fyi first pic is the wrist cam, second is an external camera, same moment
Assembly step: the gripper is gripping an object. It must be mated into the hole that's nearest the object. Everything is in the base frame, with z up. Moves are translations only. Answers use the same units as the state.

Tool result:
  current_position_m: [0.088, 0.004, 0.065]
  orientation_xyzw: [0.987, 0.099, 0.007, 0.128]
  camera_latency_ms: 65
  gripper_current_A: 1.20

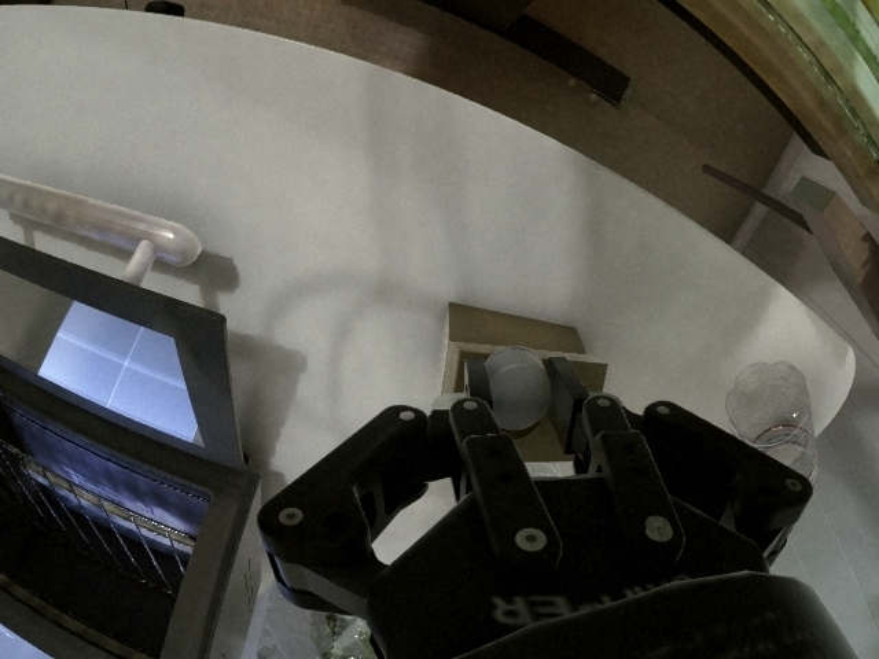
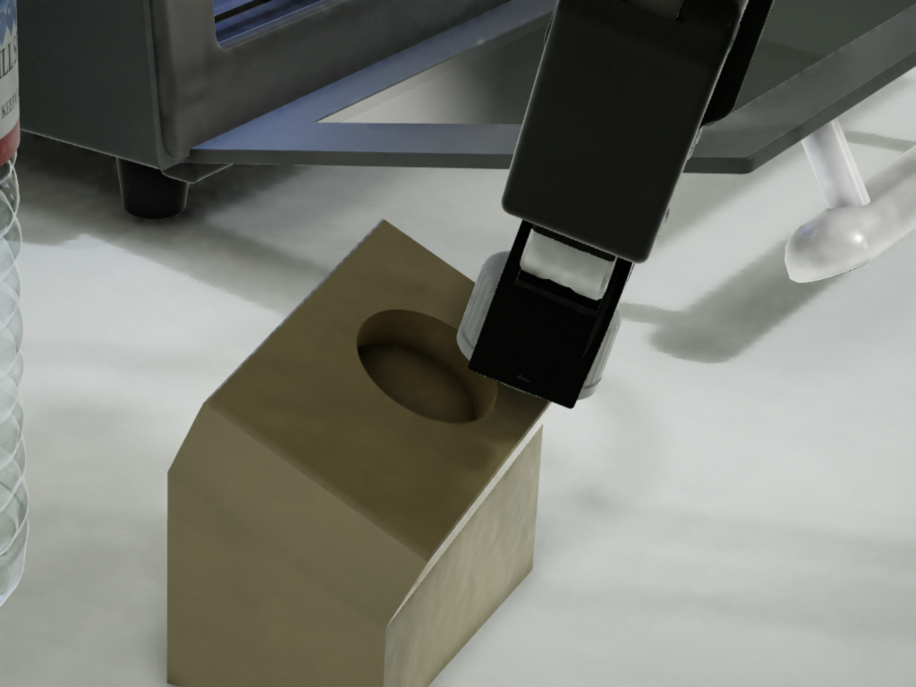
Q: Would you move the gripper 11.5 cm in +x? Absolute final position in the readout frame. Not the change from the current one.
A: [0.203, 0.004, 0.065]
